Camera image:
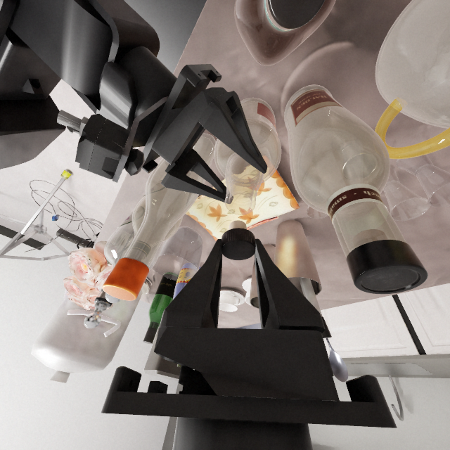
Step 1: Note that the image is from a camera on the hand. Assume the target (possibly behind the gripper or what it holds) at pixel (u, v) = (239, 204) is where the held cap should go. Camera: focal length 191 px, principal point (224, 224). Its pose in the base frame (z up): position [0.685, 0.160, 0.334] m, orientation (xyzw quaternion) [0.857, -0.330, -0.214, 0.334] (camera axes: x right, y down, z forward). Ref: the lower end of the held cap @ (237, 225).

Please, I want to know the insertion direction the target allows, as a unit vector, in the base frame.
[0.00, 0.00, -1.00]
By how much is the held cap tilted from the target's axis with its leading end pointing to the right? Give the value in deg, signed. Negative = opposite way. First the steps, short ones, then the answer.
Leading end at (237, 225)
20 mm back along its center line: (238, 243)
If it were straight, that would be at (235, 243)
The difference has a component of 2.9 px to the right
At about 1.23 px/mm, that's 2.9 / 1.23 = 2.4 mm
Its tail end leans asin(2.4 / 20) = 7° that way, so its leading end points to the left
=> -7
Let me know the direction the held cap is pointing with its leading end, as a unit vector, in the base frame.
[-0.07, 0.10, -0.99]
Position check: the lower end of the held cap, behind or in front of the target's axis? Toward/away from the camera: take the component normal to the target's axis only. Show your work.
Leading end at (237, 225), target at (239, 204)
Gap along the axis ≈ 26.4 mm
Pushed straight in, it lands at (240, 206)
Its miss has a component of 2.2 px away from the viewer
Scale that way ≈ 0.79 px/mm
Offset = 2.2 / 0.79 = 2.8 mm
=> behind
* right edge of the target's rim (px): (251, 205)
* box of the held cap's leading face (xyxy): [229, 219, 246, 231]
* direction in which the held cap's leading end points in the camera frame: [0.03, -0.73, 0.68]
